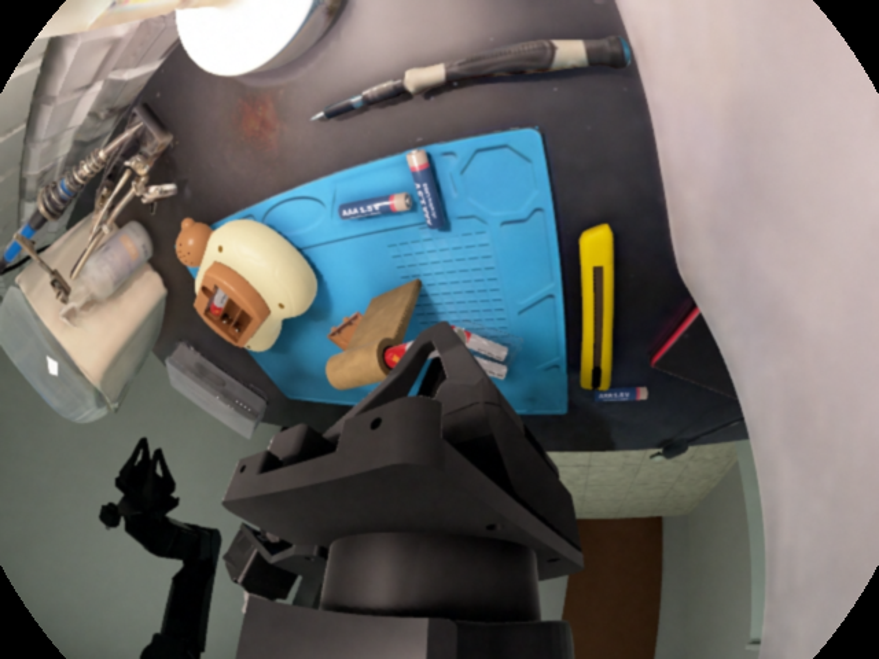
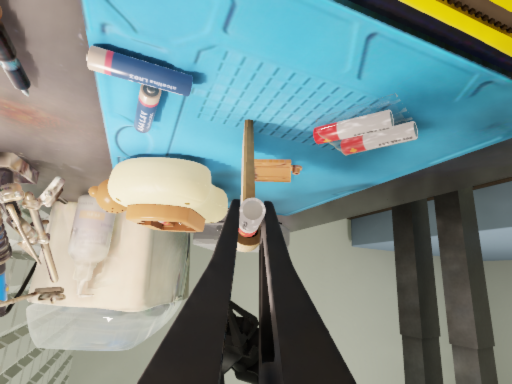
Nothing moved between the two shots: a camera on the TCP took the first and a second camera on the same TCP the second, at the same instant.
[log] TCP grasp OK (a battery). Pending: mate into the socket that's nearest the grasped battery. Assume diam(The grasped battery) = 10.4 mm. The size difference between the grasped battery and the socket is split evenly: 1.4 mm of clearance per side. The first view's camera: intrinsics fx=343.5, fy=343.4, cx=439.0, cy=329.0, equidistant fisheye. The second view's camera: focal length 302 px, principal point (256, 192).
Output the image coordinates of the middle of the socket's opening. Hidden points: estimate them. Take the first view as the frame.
(391, 358)
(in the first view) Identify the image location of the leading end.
(389, 358)
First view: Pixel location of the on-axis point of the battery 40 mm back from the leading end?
(454, 339)
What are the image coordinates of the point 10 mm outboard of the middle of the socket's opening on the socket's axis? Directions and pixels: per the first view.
(405, 353)
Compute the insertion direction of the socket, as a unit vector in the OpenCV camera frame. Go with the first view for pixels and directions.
[-0.81, 0.25, 0.53]
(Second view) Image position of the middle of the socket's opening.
(249, 225)
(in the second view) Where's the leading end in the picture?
(247, 227)
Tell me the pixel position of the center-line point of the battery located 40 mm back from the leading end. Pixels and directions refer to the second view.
(252, 212)
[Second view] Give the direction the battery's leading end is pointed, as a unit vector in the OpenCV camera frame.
[-0.08, 0.27, 0.96]
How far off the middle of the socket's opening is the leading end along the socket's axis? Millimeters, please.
0.2 mm
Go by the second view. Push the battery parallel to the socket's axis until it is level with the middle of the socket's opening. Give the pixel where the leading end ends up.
(247, 227)
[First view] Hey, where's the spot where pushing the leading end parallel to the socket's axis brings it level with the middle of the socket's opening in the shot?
(389, 358)
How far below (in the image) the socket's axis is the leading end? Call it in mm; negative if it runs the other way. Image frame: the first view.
0.2
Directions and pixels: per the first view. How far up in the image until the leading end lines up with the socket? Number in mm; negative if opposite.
0.2
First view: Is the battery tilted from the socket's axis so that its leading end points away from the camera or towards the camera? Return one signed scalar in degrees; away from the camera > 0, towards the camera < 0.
0
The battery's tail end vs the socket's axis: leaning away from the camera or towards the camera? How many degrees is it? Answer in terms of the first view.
0°
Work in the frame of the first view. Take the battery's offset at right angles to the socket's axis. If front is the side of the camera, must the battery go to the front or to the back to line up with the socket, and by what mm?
To the back, 1.7 mm.
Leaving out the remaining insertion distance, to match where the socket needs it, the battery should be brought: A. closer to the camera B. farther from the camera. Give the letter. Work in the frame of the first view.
B
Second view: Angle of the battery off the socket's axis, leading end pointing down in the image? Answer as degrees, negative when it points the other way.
0
